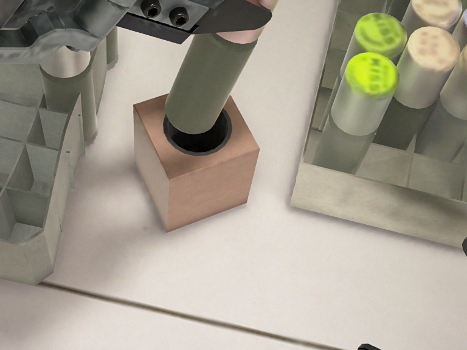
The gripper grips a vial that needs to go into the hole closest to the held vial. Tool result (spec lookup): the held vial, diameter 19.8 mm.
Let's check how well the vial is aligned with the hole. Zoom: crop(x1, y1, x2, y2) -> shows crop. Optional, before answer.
crop(60, 0, 280, 220)
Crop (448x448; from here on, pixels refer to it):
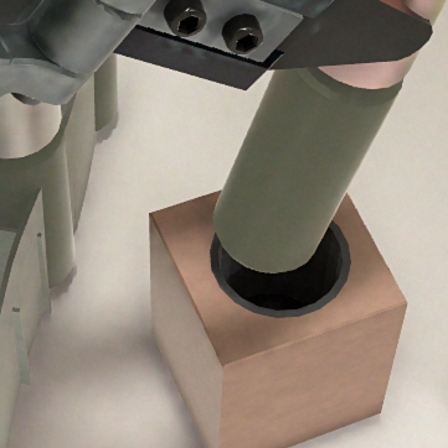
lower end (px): (262, 234)
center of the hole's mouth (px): (280, 256)
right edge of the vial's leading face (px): (312, 247)
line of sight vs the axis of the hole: 32°
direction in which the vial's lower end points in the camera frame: [-0.33, 0.55, 0.77]
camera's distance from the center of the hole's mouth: 31.4 cm
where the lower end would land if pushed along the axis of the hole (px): (260, 258)
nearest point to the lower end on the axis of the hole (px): (283, 232)
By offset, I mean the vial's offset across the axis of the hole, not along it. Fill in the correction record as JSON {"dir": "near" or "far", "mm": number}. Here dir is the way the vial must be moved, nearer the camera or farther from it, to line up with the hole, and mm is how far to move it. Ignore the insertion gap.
{"dir": "far", "mm": 0.8}
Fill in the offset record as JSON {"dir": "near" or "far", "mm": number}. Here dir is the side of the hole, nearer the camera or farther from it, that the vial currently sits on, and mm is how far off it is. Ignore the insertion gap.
{"dir": "near", "mm": 0.8}
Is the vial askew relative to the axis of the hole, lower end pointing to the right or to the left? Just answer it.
left
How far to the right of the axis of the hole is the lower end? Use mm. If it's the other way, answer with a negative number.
-3.8
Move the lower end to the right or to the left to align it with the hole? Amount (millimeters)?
right, 3.8 mm
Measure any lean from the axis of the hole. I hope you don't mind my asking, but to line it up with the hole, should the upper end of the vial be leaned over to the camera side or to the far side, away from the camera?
Camera side
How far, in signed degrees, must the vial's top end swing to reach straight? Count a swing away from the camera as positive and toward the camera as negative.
-7°
